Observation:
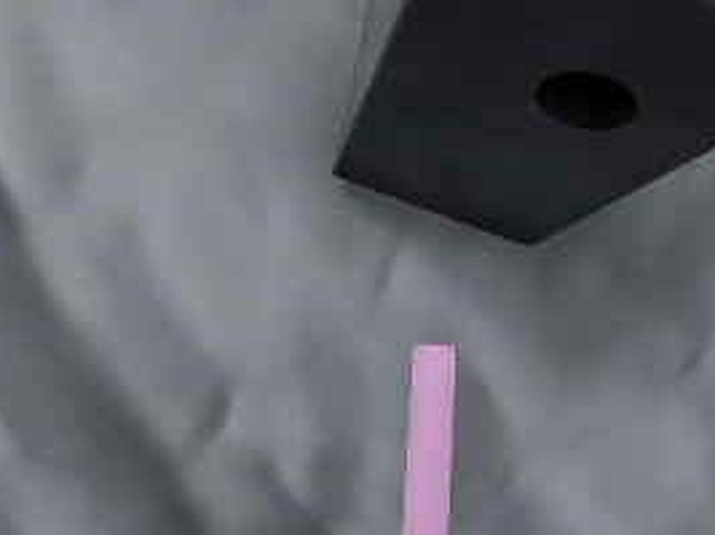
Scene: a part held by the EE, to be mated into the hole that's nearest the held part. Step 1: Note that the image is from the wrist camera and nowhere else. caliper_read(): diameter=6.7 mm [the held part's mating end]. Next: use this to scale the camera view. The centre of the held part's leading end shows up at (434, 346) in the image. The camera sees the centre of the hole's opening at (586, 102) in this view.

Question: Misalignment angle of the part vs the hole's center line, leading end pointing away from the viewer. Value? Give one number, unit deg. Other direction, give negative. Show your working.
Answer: If it were straight, the part would be seen about 82° from end-on
It's seen about 90° from end-on
Its rear end leans 90 - 82 = 8° away from the viewer, so its leading end points toward the viewer
Answer: -8
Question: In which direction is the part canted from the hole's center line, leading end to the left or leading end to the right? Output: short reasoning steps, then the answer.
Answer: Leading end at (434, 346)
20 mm back along its center line: (427, 500)
If it were straight, that would be at (393, 498)
The difference has a component of 32.3 px to the right
At about 7.15 px/mm, that's 32.3 / 7.15 = 4.5 mm
Its rear end leans asin(4.5 / 20) = 13° that way, so its leading end points to the left
Answer: Left
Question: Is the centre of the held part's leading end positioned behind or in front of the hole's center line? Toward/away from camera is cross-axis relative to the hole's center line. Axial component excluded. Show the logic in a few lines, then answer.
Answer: Leading end at (434, 346), hole at (586, 102)
Gap along the axis ≈ 29.8 mm
Pushed straight in, it lands at (507, 75)
Its miss has a component of 9.1 px toward the viewer
Scale that way ≈ 4.85 px/mm
Offset = 9.1 / 4.85 = 1.9 mm
Answer: In front
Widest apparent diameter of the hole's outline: 102 px
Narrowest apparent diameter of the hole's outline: 57 px
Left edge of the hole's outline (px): (536, 90)
